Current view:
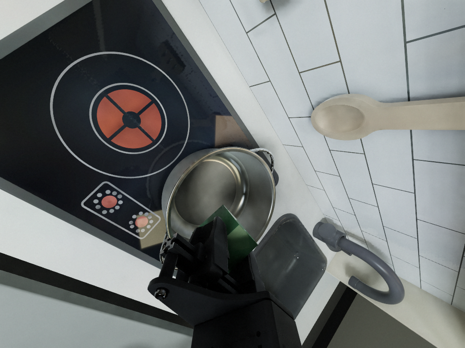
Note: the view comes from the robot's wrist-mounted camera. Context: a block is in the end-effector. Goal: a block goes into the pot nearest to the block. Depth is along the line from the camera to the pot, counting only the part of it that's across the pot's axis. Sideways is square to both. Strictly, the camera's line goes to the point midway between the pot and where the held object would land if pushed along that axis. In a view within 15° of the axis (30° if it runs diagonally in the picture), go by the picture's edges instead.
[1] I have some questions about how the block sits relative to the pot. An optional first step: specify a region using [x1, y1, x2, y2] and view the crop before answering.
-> [40, 88, 300, 348]
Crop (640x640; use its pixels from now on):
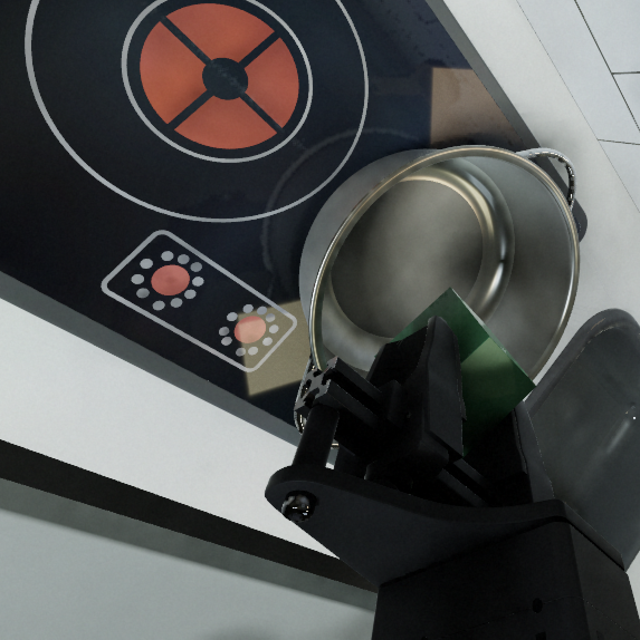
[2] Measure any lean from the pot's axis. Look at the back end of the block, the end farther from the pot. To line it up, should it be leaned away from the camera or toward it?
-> Away
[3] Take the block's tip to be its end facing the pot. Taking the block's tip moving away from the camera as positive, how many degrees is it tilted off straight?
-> 8°
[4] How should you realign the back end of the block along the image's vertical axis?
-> Tilt it up
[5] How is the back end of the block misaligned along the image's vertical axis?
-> Tilted down
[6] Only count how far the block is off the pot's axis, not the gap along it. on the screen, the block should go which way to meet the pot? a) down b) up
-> b
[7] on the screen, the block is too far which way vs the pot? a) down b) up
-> a
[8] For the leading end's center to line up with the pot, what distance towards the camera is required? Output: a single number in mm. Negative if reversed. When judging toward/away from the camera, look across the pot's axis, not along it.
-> -5
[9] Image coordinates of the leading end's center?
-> (434, 342)
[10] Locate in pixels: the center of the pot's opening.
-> (468, 299)
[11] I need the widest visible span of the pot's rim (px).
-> 300 px
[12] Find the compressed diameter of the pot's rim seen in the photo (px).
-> 232 px
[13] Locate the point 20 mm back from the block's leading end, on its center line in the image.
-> (451, 371)
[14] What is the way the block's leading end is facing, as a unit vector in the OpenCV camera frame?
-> [-0.35, -0.23, 0.91]
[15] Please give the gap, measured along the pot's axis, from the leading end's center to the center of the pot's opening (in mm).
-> 6 mm
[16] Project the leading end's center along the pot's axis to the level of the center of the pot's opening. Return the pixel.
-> (427, 335)
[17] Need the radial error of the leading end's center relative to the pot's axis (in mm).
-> 21 mm
